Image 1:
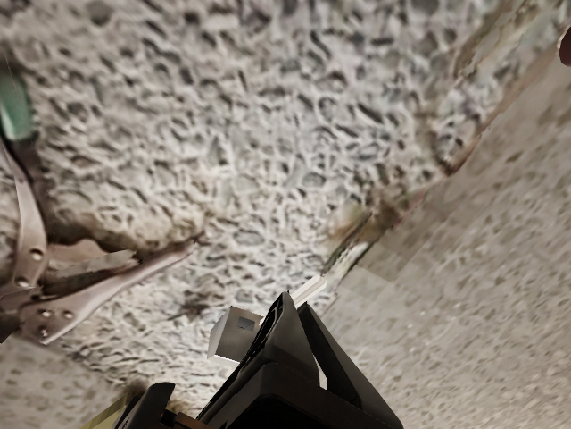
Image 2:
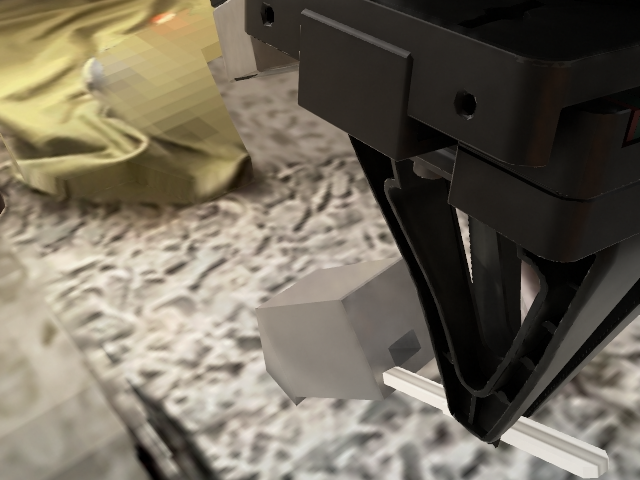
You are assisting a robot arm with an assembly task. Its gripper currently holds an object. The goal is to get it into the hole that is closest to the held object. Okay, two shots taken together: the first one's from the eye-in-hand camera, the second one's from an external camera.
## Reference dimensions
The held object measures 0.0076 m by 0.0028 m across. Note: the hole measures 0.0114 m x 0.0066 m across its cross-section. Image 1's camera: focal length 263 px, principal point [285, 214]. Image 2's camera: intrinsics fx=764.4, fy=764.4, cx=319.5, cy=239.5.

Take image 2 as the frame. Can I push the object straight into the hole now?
Not yet. Tilt the object's back end 16.1° toward the top of the picture, pivoting on its leading end. Twist it 7.1° anticlockwise, as seen from its back end. Shift the object 7.1 mm toward the top of the picture and 8.0 mm away from the viewer. Then guide it straight in.
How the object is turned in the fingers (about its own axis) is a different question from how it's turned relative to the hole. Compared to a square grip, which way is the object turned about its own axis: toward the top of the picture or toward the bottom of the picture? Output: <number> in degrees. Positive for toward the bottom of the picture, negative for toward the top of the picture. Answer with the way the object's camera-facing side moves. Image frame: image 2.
+0.8
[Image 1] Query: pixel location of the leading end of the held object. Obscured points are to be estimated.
[262, 324]
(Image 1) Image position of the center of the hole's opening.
[246, 323]
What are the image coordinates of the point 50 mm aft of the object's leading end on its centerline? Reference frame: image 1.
[305, 292]
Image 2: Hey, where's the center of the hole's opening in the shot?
[405, 348]
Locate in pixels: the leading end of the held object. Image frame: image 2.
[389, 374]
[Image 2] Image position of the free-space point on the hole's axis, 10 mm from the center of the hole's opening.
[430, 347]
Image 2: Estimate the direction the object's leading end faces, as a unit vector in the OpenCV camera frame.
[-0.58, -0.15, 0.80]
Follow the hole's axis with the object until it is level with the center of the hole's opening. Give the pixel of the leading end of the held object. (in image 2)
[384, 374]
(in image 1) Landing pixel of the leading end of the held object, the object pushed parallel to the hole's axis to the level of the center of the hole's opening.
[261, 325]
